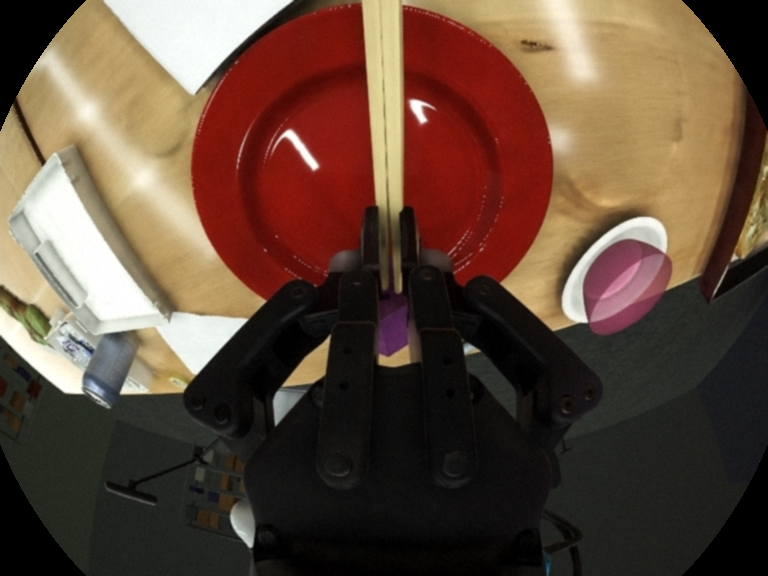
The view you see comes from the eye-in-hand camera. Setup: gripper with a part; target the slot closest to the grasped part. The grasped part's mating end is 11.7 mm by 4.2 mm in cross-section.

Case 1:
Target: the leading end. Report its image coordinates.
(391, 289)
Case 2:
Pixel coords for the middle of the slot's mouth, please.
(378, 297)
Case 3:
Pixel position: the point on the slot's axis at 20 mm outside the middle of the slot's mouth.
(372, 270)
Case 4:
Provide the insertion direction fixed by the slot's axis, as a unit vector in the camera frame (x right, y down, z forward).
[0.13, 0.70, 0.70]
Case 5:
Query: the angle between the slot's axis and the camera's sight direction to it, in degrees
44°
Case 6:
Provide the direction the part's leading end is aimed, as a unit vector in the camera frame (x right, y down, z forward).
[0.04, 0.70, 0.72]
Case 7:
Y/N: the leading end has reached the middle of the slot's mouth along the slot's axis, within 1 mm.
No
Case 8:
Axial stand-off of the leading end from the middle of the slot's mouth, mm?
3.7 mm
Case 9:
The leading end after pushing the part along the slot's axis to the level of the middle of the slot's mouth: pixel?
(392, 293)
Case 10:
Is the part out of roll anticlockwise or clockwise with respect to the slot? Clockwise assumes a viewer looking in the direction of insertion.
Clockwise
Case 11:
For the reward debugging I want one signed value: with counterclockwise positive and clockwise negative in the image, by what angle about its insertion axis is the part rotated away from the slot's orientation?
-26°
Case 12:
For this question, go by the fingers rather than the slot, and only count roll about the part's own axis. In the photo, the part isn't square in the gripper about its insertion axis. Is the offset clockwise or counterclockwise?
Clockwise
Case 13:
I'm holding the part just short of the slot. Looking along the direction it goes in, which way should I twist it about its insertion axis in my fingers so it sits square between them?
Counterclockwise
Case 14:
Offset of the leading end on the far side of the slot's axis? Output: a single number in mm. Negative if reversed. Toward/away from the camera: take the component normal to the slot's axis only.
+0.5
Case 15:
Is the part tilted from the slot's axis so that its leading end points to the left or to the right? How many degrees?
Left, 6°
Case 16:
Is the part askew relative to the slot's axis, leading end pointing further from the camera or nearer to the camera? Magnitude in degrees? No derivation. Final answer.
Further, 2°
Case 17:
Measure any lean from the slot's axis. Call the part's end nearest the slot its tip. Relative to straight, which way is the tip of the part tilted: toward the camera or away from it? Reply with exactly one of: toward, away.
away
